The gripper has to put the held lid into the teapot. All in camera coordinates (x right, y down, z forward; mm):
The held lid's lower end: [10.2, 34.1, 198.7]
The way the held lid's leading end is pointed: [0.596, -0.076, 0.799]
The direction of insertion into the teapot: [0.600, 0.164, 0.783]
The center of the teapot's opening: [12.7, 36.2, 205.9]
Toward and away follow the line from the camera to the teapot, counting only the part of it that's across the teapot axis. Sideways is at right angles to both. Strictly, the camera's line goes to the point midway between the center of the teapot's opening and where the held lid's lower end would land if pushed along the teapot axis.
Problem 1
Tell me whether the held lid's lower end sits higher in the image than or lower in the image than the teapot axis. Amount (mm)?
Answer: 0.8 mm higher
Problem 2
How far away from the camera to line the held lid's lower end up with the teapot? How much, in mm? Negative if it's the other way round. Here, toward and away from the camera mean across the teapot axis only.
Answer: 2.6
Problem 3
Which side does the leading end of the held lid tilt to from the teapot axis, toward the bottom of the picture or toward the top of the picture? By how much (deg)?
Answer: 14° up
